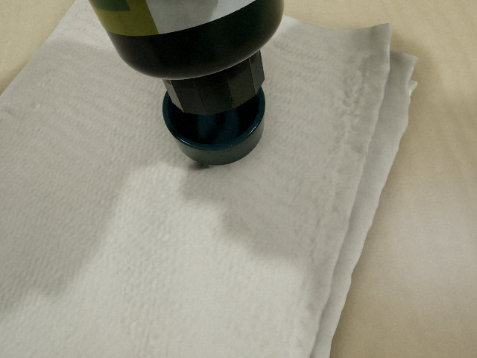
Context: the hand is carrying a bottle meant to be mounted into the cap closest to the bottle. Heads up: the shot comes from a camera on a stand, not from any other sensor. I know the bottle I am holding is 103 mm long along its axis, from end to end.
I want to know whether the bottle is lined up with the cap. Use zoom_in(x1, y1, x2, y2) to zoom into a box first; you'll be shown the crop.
zoom_in(70, 0, 320, 250)
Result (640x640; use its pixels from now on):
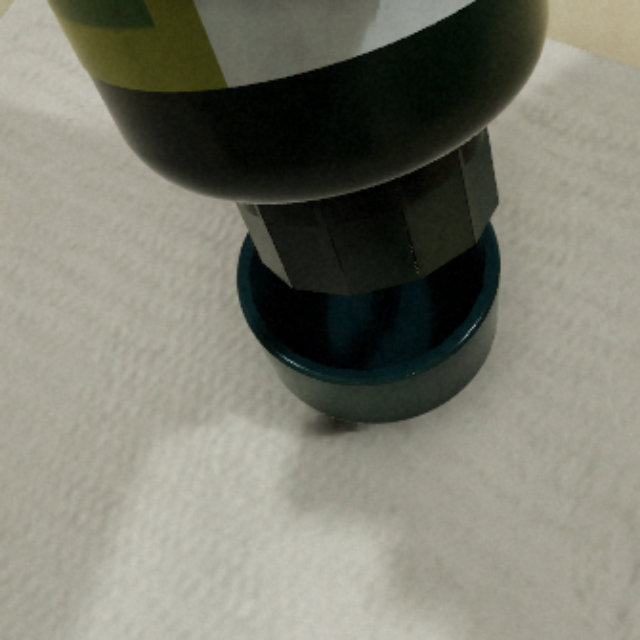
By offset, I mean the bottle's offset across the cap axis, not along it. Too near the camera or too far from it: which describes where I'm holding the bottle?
Too far from it.
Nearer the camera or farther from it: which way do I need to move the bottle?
Nearer the camera.
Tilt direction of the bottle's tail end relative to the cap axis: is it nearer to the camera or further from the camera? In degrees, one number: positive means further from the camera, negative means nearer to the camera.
21
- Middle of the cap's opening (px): (367, 263)
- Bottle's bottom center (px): (377, 214)
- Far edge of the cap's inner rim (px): (346, 167)
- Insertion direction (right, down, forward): [0.06, 0.32, 0.94]
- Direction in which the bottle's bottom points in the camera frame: [0.20, 0.62, 0.76]
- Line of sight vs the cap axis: 34 degrees
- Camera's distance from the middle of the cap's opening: 11.6 cm
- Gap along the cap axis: 0.0088 m
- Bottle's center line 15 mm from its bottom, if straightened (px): (360, 134)
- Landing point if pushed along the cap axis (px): (384, 252)
